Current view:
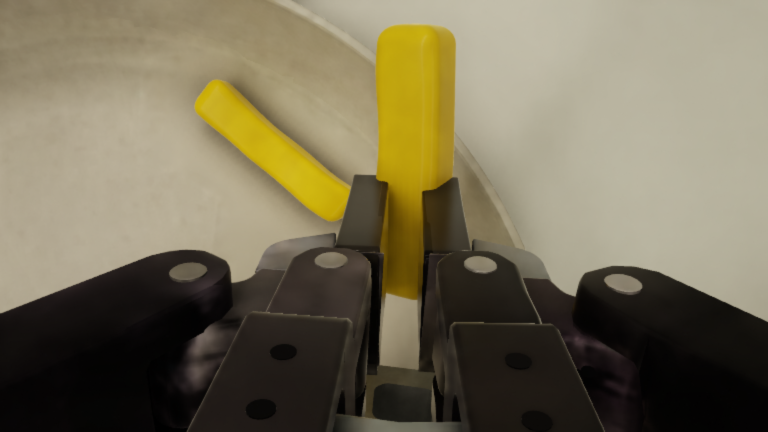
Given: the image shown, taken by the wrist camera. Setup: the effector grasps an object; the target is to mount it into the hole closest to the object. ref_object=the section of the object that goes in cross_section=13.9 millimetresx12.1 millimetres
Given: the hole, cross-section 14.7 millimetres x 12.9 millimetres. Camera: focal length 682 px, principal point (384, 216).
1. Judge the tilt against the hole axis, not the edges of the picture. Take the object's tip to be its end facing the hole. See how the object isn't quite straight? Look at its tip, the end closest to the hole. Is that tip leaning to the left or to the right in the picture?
Right
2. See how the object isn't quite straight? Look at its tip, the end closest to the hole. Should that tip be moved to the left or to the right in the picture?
Left
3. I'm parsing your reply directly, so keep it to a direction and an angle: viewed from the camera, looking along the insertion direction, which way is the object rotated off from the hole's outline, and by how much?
clockwise 26.2°
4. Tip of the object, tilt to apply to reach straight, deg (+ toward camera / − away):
-5.9°
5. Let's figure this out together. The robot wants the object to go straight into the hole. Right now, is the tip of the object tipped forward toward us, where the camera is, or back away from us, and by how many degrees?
Forward toward us, 5.9 degrees.
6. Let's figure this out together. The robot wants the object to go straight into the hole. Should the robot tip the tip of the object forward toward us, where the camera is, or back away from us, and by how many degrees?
Back away from us, 5.9 degrees.
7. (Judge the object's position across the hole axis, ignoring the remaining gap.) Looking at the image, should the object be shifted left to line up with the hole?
No
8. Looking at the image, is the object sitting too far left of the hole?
Yes
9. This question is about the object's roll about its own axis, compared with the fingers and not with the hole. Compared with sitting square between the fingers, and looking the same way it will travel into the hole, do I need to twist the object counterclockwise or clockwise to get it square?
counterclockwise
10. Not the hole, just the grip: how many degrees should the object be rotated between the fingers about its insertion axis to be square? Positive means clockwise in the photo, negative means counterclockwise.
-25.0°
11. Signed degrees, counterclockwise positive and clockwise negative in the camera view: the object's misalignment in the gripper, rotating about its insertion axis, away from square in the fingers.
-25.0°
